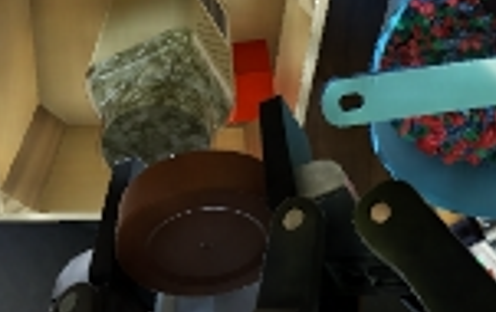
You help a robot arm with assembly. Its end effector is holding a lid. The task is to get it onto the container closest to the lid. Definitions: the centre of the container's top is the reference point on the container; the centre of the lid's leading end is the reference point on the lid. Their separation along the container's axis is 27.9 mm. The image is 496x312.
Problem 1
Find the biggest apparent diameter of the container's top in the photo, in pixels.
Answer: 118 px

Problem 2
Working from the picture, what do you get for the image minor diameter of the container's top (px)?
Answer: 87 px

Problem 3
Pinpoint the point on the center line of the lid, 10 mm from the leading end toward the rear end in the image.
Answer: (206, 242)

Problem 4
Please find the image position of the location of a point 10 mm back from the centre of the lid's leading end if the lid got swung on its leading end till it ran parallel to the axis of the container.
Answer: (205, 241)

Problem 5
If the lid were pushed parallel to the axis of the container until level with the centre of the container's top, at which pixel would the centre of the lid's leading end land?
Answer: (206, 132)

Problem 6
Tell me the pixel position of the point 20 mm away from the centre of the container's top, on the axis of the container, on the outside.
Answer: (150, 203)

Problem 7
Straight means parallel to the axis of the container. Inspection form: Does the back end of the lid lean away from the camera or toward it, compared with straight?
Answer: The back end leans 3° away from the camera.

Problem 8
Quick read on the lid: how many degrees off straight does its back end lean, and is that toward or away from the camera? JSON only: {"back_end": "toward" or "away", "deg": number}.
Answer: {"back_end": "away", "deg": 3}

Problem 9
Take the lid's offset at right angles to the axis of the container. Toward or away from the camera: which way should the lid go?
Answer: Away from the camera

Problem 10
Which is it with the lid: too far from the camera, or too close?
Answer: Too close to the camera, 7.7 mm.

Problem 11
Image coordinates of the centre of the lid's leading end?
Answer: (206, 207)

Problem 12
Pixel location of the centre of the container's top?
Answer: (156, 150)

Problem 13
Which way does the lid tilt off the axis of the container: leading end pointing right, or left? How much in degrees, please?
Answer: Left, 2°
